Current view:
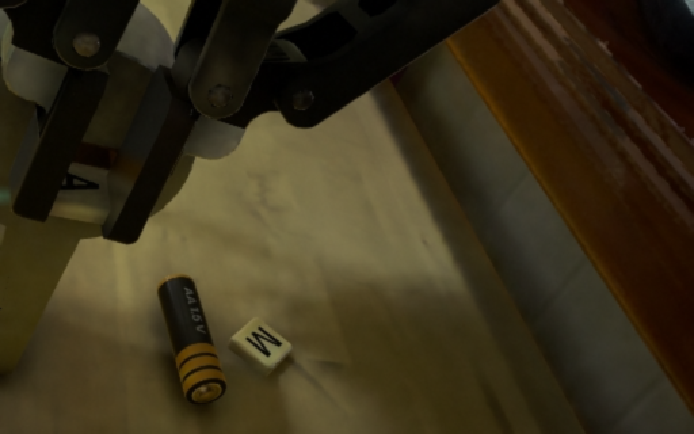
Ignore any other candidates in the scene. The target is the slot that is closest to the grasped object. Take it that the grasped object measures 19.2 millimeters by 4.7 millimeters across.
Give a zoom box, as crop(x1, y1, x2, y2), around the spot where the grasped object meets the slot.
crop(0, 90, 170, 260)
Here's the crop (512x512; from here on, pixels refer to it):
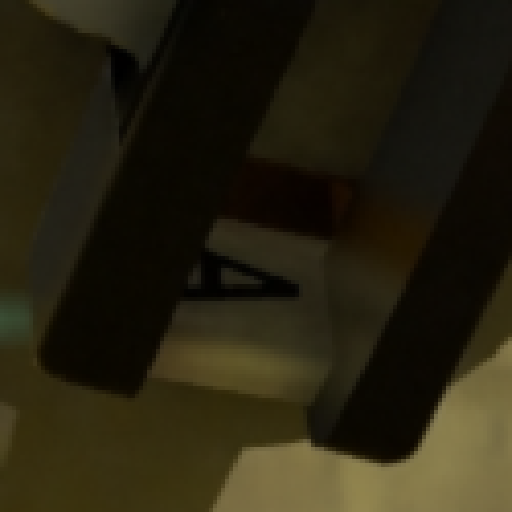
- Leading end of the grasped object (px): (221, 237)
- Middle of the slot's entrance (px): (226, 185)
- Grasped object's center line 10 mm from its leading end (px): (226, 302)
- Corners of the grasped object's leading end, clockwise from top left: (109, 188), (343, 238), (327, 283), (95, 236)
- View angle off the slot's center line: 36.8°
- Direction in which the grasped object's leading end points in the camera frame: [-0.29, -0.57, 0.77]
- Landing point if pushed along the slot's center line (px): (220, 214)
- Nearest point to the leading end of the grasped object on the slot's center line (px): (227, 208)
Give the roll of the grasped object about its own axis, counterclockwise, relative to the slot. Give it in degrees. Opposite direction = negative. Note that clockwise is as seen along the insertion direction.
1.1
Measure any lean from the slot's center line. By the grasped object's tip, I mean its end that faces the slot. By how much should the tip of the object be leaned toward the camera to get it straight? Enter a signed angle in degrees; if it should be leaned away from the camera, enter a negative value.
6.1°
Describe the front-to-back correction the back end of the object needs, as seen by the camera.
Leaning away from the camera
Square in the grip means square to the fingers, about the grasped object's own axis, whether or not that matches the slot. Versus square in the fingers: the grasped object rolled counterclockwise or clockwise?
Counterclockwise
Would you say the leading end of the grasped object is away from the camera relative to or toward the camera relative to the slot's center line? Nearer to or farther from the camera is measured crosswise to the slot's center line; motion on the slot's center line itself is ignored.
Away
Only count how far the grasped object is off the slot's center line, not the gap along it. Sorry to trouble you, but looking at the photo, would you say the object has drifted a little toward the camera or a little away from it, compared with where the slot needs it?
away
